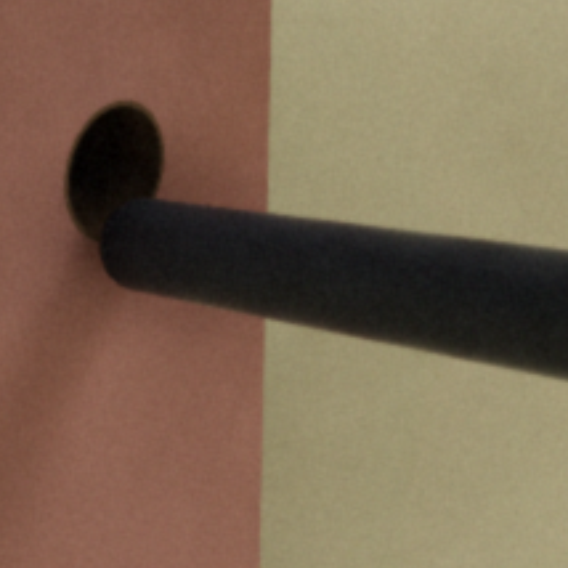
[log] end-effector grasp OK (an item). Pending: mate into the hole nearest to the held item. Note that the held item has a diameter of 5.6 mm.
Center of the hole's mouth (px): (116, 171)
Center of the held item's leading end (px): (134, 243)
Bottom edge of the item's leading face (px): (123, 289)
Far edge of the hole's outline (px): (156, 184)
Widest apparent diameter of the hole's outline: 132 px
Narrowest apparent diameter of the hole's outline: 87 px
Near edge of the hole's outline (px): (73, 156)
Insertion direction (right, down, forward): [-0.79, -0.20, 0.58]
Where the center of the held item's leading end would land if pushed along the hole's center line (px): (106, 234)

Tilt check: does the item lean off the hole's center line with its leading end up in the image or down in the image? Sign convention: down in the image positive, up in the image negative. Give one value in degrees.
6

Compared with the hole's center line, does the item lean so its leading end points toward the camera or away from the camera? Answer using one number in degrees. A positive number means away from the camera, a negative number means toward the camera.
13

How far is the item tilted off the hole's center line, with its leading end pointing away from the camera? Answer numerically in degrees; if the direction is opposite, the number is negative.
13
